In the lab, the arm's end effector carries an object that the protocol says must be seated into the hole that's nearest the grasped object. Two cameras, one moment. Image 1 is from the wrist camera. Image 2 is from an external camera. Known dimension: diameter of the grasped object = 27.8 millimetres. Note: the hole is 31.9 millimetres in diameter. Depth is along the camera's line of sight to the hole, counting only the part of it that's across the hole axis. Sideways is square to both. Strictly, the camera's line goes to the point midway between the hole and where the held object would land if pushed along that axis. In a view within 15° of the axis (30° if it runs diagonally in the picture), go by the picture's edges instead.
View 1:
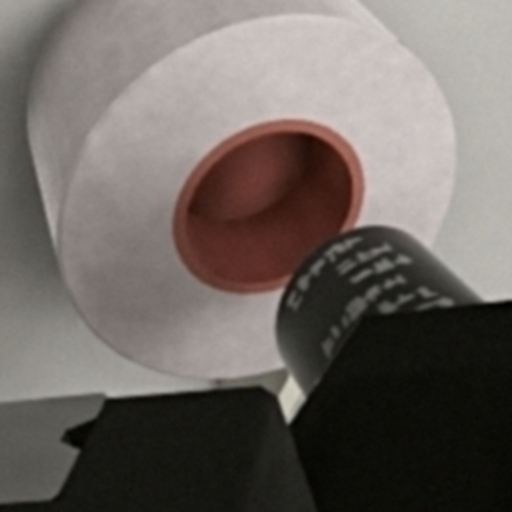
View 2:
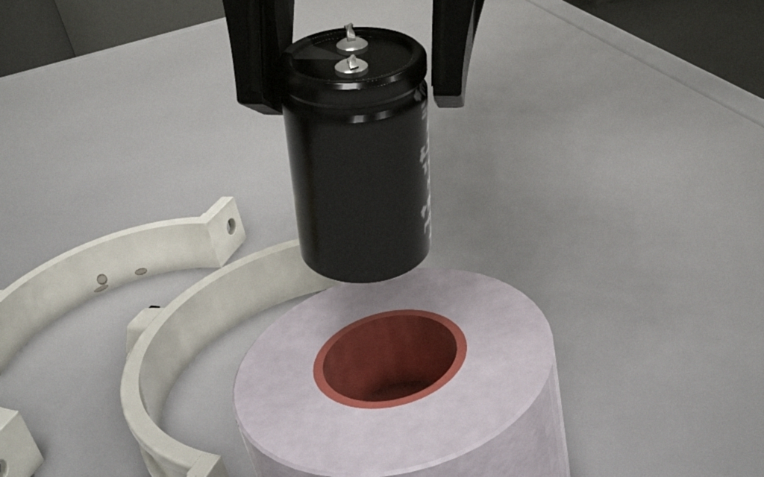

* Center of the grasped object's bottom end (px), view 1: (356, 306)
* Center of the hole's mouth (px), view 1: (271, 209)
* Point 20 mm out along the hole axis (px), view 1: (311, 276)
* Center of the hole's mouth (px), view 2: (389, 355)
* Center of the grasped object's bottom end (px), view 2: (365, 247)
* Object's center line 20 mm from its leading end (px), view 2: (359, 166)
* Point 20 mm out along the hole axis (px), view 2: (372, 285)
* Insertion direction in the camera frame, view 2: [0.19, 0.85, 0.49]
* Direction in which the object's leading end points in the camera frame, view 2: [0.05, 0.82, 0.57]
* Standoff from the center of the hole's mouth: 31.8 mm
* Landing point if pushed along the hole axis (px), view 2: (393, 364)
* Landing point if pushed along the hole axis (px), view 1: (288, 195)
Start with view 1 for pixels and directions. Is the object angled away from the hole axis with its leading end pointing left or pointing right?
Left
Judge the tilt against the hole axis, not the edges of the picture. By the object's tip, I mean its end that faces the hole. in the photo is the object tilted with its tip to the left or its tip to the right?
left
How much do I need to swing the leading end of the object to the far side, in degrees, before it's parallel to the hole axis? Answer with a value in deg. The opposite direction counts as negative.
-8
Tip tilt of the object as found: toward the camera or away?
As found, the tip is tilted 8° away from the camera.
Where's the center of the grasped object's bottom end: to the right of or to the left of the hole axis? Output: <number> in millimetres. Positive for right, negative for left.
3.7
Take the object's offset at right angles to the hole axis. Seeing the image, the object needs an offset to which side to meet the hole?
The left
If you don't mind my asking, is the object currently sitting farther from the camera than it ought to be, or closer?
closer
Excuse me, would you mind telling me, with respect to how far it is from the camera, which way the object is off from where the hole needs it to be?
Too near the camera
